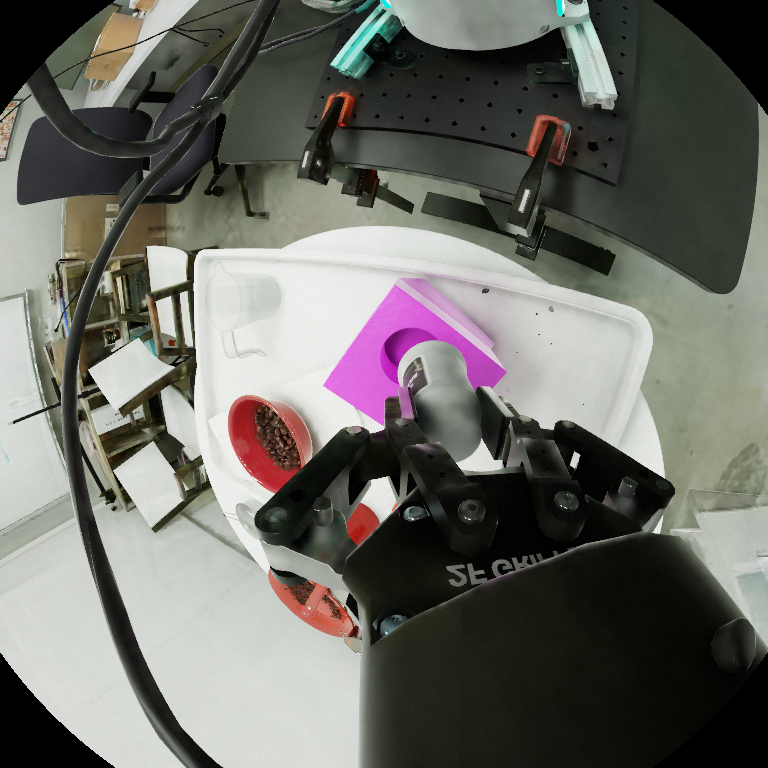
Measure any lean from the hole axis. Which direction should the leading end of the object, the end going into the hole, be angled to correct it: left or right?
right
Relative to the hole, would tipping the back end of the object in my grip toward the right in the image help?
No
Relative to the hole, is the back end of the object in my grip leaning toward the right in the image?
Yes
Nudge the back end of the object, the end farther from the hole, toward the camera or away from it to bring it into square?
Toward the camera
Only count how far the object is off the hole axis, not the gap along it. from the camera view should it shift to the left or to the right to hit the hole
to the left
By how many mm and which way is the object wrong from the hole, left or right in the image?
13.1 mm right
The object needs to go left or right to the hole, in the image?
Left
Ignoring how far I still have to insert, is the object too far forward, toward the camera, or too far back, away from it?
It's too far forward.
